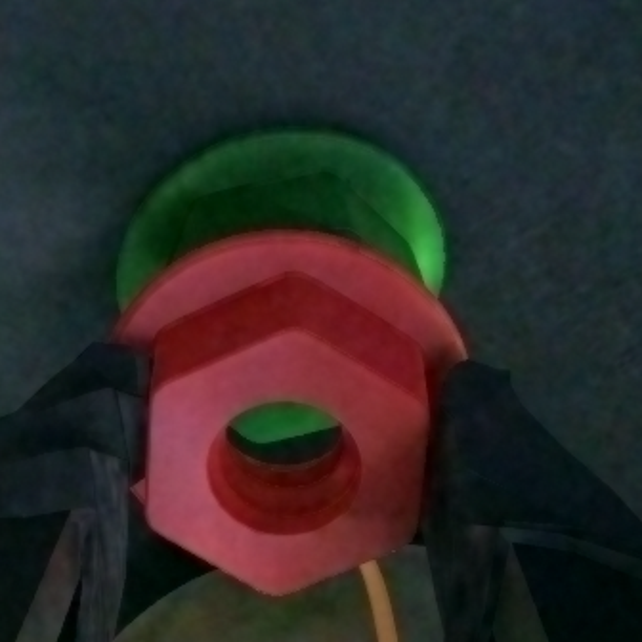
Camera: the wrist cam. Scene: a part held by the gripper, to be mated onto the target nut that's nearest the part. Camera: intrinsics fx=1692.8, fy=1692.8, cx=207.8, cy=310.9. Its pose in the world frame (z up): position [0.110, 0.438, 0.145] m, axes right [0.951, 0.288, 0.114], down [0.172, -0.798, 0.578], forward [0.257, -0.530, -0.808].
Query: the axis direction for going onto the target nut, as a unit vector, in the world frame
[0.00, 0.00, -1.00]
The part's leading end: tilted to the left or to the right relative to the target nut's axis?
right
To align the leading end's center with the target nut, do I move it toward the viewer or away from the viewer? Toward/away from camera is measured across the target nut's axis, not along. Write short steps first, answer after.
Leading end at (284, 396), target nut at (301, 342)
Gap along the axis ≈ 9.3 mm
Pushed straight on, it lands at (270, 337)
Its miss has a component of 12.2 px toward the viewer
Scale that way ≈ 8.14 px/mm
Offset = 12.2 / 8.14 = 1.5 mm
=> away
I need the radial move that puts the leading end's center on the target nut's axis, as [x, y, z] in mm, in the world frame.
[3.2, 0.1, 0.0]
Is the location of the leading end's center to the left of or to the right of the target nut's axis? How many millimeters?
left, 2.8 mm
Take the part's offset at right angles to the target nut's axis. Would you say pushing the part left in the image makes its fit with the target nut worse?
Yes
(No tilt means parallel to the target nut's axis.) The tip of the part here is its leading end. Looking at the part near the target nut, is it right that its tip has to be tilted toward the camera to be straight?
Yes
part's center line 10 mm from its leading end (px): (284, 450)
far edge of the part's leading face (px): (320, 550)
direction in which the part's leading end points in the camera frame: [0.04, -0.43, 0.90]
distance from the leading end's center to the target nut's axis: 3.2 mm
